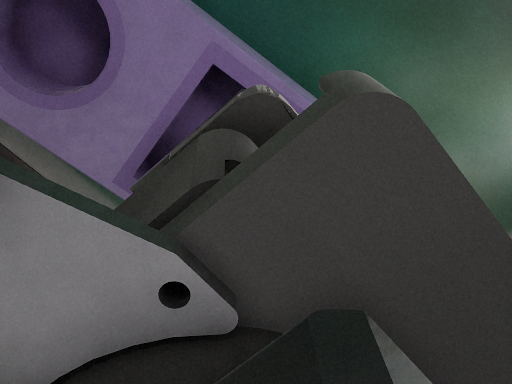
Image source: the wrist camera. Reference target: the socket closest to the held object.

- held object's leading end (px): [225, 180]
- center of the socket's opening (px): [217, 155]
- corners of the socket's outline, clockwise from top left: [213, 63], [304, 132], [221, 236], [132, 176]
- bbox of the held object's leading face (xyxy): [131, 87, 319, 262]
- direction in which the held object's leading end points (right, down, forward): [-0.04, -0.37, 0.93]
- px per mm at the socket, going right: 2.6
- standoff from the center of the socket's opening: 21 mm
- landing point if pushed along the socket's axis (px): [227, 163]

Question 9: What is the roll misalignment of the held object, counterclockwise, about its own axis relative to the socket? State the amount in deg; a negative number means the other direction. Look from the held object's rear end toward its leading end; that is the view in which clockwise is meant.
-12

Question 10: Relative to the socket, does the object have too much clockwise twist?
Yes.

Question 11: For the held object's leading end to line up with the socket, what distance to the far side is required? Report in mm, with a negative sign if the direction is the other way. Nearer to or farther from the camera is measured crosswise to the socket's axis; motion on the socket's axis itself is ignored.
-3

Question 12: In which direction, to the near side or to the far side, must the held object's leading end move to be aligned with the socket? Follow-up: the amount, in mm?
3 mm to the near side
